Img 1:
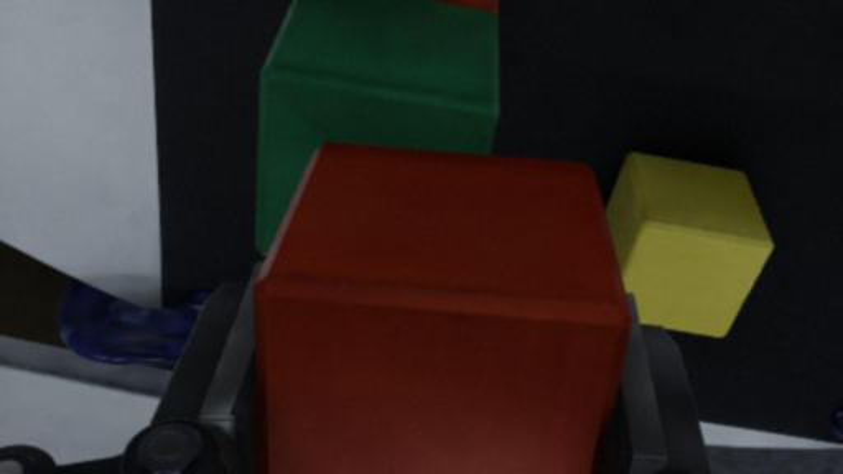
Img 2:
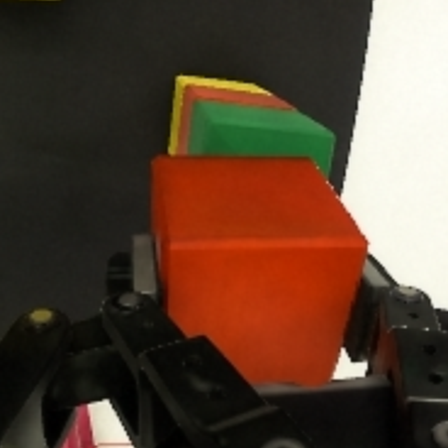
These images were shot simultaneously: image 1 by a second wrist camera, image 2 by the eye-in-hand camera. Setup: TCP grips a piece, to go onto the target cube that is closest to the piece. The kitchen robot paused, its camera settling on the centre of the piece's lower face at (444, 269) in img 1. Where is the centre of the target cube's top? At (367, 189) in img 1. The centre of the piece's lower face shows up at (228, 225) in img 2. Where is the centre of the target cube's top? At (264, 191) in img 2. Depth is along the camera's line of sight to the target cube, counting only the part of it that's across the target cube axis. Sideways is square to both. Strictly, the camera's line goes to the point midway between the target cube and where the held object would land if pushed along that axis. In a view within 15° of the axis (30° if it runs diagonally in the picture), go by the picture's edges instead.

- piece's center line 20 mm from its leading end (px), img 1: (440, 328)
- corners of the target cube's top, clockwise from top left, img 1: (260, 73), (497, 110), (458, 287), (255, 256)
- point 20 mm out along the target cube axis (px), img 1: (355, 245)
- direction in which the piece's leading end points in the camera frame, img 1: [0.06, -0.47, 0.88]
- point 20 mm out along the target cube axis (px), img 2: (278, 209)
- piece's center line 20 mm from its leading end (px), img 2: (239, 260)
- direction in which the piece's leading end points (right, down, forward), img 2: [0.00, -0.55, 0.84]
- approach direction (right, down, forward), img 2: [0.00, -0.41, 0.91]
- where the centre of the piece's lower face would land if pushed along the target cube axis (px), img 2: (216, 198)
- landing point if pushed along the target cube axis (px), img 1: (451, 185)
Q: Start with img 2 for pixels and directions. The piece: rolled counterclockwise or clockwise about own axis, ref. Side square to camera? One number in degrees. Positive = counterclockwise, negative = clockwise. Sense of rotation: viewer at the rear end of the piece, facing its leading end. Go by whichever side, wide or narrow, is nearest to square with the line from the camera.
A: -19
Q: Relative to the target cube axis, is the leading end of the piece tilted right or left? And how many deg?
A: 5° right
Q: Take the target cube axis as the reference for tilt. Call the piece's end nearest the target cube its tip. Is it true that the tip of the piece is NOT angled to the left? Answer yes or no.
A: yes
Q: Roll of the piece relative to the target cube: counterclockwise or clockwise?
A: counterclockwise
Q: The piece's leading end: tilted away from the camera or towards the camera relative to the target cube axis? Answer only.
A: towards
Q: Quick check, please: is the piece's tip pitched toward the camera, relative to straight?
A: Yes
